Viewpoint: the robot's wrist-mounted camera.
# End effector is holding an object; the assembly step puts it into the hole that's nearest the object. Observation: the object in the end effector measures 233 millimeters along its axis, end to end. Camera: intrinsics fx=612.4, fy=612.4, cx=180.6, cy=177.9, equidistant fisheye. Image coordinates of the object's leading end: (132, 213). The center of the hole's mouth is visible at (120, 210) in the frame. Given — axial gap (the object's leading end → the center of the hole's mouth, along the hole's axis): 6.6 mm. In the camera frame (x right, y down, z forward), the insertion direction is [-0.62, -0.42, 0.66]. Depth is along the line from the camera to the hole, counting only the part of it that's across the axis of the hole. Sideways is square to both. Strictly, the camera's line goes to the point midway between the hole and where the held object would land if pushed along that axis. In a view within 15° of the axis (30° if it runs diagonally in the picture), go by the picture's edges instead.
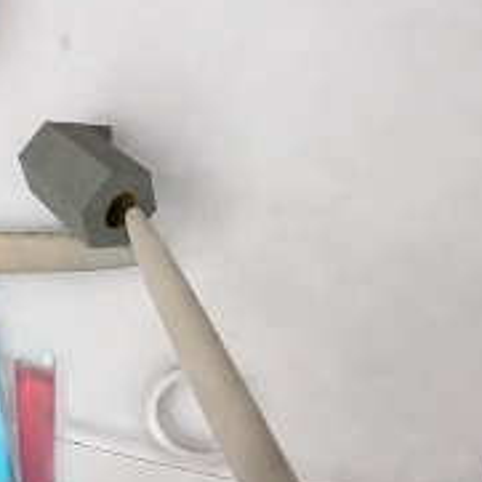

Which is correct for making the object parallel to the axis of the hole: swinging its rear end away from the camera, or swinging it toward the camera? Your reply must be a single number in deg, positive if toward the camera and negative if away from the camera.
-10

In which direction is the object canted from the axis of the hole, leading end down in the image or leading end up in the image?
up

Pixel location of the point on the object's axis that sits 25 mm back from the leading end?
(151, 252)

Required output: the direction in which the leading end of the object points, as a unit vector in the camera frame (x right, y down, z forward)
[-0.34, -0.52, 0.78]

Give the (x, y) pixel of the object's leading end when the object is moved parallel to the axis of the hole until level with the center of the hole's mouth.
(122, 205)
